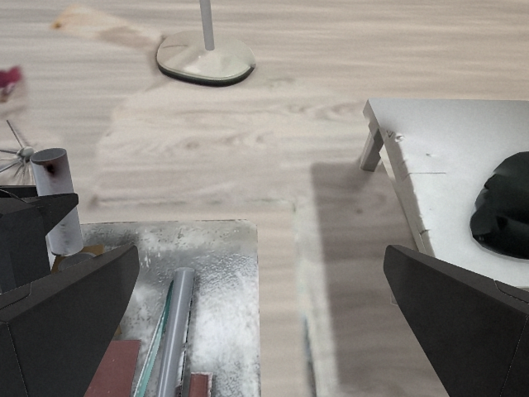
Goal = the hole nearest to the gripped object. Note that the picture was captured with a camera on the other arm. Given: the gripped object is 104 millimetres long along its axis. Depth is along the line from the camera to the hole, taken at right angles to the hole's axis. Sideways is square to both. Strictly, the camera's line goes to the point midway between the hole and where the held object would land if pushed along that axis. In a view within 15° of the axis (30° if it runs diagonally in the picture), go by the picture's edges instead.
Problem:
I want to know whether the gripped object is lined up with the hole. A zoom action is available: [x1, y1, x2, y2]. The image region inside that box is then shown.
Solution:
[0, 130, 180, 310]
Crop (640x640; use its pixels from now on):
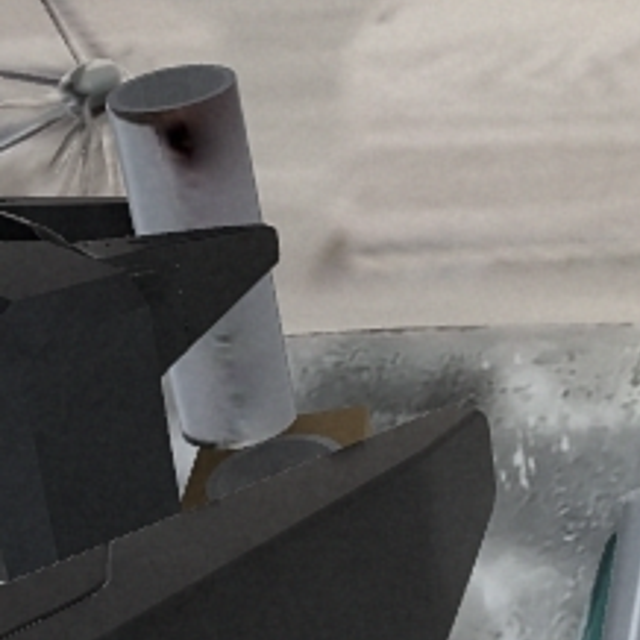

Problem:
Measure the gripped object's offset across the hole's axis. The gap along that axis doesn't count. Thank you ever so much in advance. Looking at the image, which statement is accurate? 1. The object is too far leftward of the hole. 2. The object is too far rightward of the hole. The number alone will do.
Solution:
1

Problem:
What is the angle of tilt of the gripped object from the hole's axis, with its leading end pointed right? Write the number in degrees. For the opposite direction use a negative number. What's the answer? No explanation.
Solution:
0

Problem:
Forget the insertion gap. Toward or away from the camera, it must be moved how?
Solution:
Toward the camera
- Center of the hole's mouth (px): (276, 470)
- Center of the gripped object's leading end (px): (240, 422)
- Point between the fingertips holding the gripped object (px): (229, 230)
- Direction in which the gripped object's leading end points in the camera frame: [-0.07, 0.92, 0.38]
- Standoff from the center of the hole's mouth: 10 mm
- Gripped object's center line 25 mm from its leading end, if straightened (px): (224, 346)
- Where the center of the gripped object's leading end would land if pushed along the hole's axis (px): (245, 451)
